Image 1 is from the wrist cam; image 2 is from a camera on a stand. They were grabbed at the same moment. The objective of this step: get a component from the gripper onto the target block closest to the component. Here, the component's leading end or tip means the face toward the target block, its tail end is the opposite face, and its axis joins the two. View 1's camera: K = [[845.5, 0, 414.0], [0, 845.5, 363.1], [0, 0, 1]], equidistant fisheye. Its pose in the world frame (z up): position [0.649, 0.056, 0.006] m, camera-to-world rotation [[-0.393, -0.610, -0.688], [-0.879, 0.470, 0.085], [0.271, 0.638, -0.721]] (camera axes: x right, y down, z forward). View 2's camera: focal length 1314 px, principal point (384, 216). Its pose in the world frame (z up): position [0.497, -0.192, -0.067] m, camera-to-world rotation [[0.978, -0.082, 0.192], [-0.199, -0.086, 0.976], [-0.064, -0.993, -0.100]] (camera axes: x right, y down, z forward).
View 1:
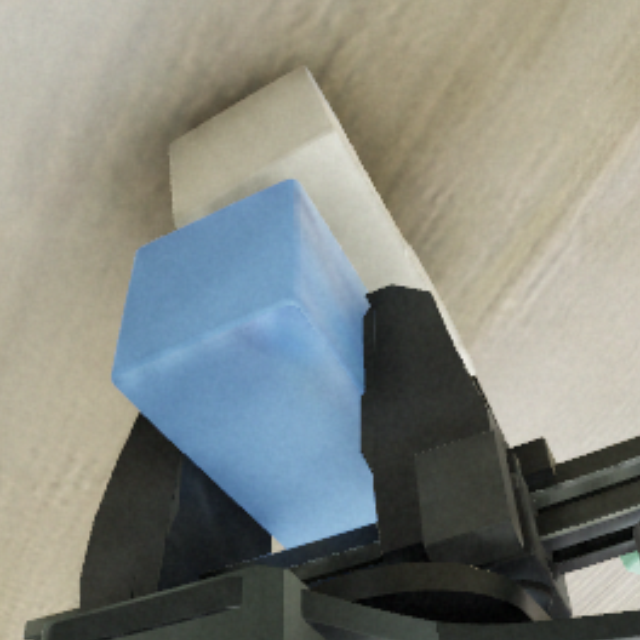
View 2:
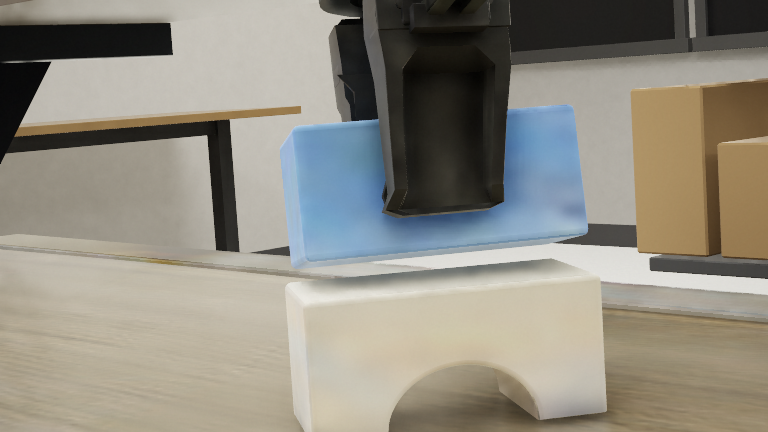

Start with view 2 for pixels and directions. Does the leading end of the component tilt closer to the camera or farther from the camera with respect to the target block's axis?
Closer
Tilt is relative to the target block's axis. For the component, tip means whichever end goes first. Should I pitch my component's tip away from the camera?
Yes.
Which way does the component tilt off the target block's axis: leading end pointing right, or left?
Right
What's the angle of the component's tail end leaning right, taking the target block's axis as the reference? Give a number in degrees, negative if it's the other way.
-3
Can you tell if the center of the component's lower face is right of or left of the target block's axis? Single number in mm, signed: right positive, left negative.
0
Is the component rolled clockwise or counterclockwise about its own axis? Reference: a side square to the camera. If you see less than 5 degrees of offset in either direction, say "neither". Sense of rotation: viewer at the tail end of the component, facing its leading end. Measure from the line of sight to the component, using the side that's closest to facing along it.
Counterclockwise
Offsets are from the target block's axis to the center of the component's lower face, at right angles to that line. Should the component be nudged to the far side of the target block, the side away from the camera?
No
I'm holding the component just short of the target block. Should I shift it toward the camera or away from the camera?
I should shift it toward the camera.
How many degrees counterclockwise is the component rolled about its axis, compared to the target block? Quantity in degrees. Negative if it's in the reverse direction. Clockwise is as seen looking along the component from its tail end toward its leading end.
0
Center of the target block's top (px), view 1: (342, 308)
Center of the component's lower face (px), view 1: (305, 338)
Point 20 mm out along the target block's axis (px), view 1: (369, 384)
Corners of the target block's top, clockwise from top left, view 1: (170, 224), (337, 127), (479, 375), (348, 445)
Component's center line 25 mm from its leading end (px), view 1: (308, 455)
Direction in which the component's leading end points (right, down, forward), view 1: [-0.11, -0.72, 0.69]
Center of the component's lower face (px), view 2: (436, 252)
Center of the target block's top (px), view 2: (438, 278)
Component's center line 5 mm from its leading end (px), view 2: (434, 229)
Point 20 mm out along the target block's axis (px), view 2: (432, 183)
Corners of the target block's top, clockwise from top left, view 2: (284, 282), (555, 257), (602, 273), (303, 302)
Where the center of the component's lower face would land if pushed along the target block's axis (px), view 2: (438, 272)
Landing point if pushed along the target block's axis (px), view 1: (300, 322)
